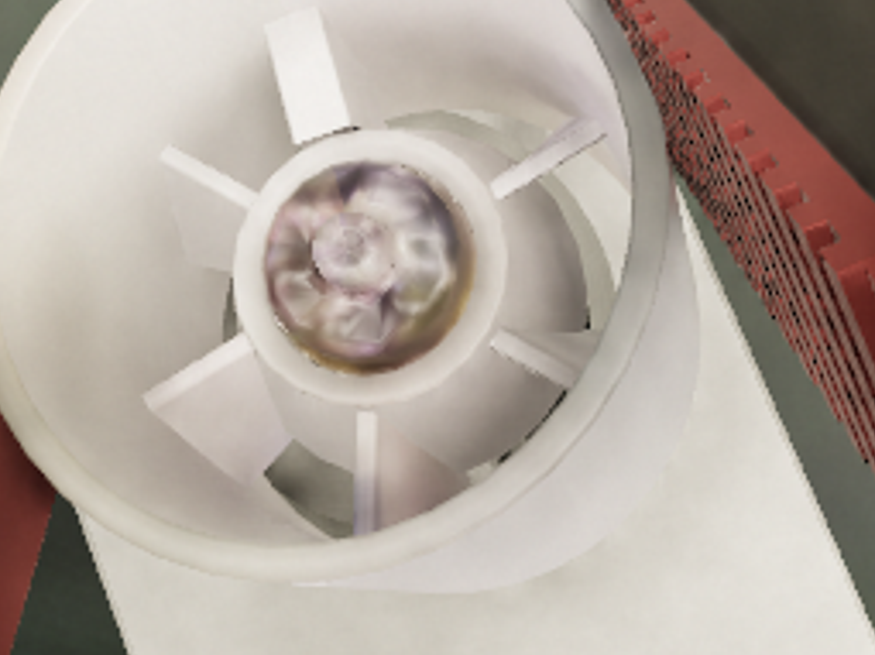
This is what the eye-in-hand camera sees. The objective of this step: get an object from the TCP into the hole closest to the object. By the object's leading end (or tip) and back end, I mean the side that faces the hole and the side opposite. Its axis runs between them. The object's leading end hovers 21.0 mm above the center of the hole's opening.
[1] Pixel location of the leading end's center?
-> (439, 328)

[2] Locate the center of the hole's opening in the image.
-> (389, 330)

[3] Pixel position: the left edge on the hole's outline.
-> (162, 329)

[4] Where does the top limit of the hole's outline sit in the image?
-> (386, 103)

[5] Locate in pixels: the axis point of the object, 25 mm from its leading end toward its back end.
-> (383, 279)

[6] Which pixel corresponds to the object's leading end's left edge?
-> (203, 338)

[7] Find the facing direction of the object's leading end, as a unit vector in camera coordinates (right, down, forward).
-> [0.32, 0.32, 0.89]

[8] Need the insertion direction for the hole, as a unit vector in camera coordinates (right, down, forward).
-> [0.08, 0.12, 0.99]

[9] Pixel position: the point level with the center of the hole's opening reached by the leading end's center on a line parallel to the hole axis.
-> (433, 323)

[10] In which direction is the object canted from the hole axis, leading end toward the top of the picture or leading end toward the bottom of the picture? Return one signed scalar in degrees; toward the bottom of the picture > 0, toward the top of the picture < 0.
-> 12

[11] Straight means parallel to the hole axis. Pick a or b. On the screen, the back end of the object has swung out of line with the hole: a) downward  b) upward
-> b

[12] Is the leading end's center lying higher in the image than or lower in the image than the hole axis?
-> Higher

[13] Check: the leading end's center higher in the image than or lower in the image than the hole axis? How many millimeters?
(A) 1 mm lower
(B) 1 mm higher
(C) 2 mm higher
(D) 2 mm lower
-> B

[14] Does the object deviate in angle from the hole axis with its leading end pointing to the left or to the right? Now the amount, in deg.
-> 14° right

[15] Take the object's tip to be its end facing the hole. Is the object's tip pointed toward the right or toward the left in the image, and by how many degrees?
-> Toward the right, 14°
